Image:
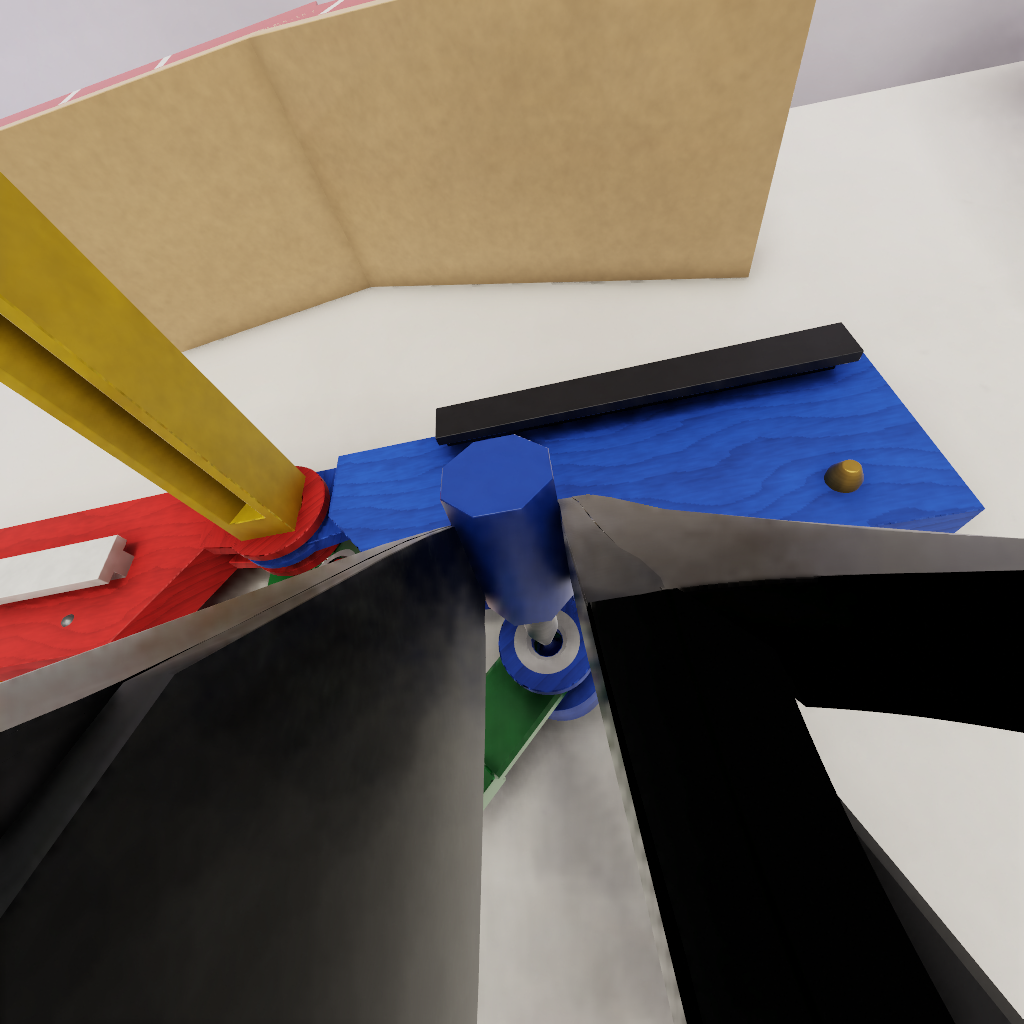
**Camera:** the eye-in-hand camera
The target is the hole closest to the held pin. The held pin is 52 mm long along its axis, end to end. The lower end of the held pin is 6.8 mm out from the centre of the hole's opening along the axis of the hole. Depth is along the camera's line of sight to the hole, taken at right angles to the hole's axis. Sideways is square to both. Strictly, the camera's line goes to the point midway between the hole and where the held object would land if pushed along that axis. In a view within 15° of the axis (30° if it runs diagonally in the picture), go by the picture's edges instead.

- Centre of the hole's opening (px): (546, 639)
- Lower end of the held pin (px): (546, 640)
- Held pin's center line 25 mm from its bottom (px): (527, 579)
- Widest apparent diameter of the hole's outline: 36 px
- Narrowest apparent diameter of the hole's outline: 35 px
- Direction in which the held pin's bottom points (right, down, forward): [0.19, 0.66, 0.72]
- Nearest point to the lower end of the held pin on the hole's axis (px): (542, 631)
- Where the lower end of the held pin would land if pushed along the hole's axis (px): (550, 648)

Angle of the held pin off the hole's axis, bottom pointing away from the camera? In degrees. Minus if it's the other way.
-9

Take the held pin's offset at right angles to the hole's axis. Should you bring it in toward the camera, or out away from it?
Out away from it

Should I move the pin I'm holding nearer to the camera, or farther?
I should move it farther.
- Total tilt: 10°
